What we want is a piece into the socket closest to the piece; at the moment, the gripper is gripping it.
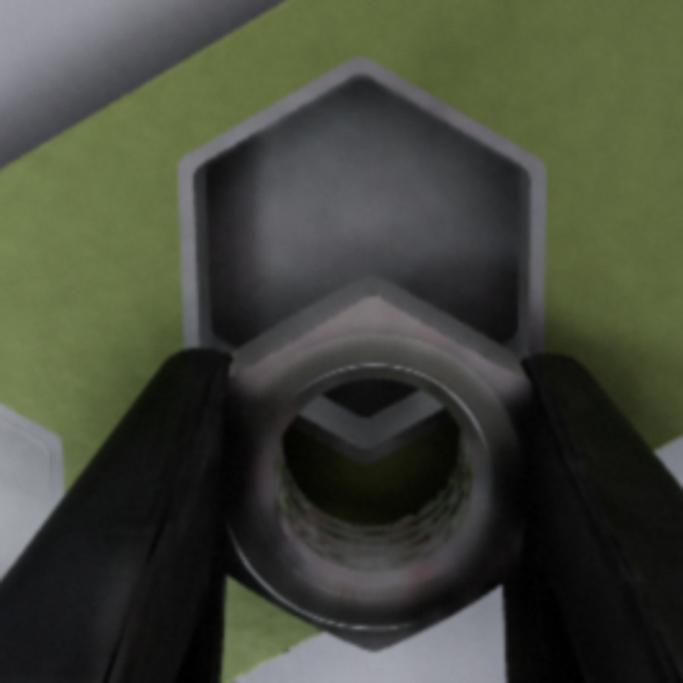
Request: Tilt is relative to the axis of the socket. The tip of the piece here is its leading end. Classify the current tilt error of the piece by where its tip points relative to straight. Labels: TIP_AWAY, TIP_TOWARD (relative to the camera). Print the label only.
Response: TIP_AWAY
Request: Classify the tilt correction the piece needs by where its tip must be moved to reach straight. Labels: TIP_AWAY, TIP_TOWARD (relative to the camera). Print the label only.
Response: TIP_TOWARD
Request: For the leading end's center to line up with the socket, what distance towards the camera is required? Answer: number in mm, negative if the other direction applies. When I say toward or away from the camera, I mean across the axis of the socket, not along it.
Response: 13
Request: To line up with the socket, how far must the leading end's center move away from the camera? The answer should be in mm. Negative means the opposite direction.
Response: -13
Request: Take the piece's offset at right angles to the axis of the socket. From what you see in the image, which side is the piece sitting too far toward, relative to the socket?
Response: The right
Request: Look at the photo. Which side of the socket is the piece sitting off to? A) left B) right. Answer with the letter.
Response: B
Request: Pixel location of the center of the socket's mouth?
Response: [363, 266]
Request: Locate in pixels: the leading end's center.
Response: [370, 432]
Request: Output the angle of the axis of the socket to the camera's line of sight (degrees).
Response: 14
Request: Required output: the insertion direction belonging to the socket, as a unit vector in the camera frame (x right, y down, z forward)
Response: [0.00, -0.15, 0.99]
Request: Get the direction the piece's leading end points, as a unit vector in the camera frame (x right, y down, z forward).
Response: [-0.01, -0.07, 1.00]
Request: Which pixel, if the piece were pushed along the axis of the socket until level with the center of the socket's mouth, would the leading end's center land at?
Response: [370, 421]
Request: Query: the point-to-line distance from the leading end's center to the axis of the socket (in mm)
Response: 13
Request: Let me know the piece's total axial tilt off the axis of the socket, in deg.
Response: 5
